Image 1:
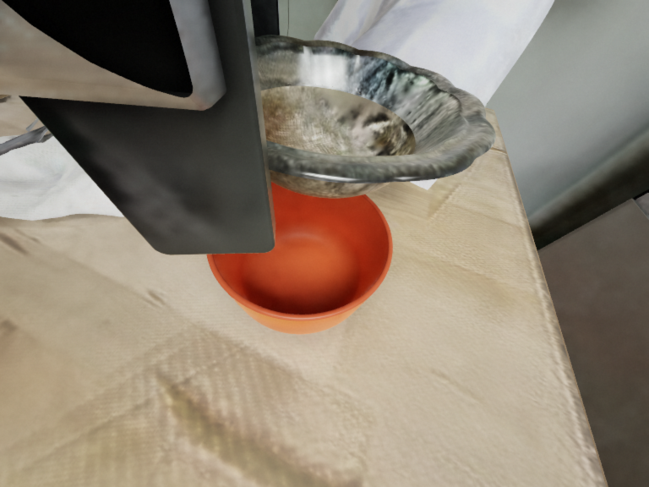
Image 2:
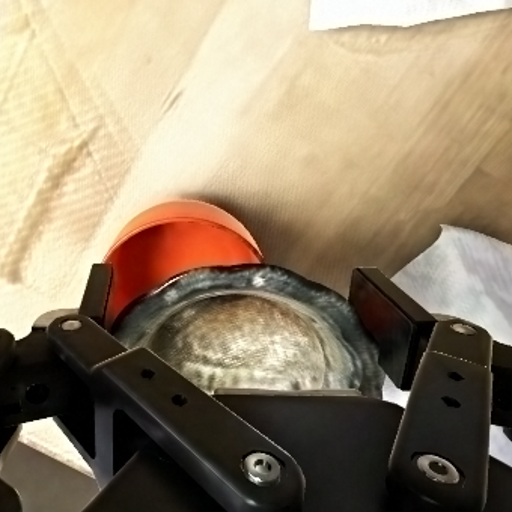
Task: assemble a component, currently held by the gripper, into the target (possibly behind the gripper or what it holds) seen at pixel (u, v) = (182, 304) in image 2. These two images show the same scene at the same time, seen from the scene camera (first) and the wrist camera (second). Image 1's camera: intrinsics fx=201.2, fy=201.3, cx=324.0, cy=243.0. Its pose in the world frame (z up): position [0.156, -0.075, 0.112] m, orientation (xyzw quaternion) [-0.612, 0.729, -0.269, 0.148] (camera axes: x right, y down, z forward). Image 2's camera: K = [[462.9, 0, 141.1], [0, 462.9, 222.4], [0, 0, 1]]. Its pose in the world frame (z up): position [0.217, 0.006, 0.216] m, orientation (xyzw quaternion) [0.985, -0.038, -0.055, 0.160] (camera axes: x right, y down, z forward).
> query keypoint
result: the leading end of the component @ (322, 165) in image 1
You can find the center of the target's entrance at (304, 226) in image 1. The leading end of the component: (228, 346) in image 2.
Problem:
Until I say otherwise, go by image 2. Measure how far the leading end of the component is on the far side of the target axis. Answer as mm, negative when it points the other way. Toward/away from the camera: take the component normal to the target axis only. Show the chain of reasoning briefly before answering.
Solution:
Image 2: leading end at (228, 346), target at (182, 304)
Image 1: leading end at (322, 165), target at (304, 226)
Let g be the gap along the axis, d the offset away from image 2's camera, and s the offset to the right in image 2
s ≈ 16.8 mm
In image 2 it looks 14.7 mm out along the axis: 0.48 g + 0.87 d - 0.08 s = 14.7
In image 1 it looks 24.6 mm out along the axis: 0.64 g + 0.15 d + 0.75 s = 24.6
Solving: g = 16.6 mm, d = 9.3 mm
=> 9.3
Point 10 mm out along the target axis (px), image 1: (305, 209)
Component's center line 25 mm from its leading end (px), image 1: (331, 92)
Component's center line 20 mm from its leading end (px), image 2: (234, 380)
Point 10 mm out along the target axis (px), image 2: (182, 317)
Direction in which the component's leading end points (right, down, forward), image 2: [0.09, -0.32, 0.94]
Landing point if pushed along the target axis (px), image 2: (225, 323)
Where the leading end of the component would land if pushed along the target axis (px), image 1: (318, 197)
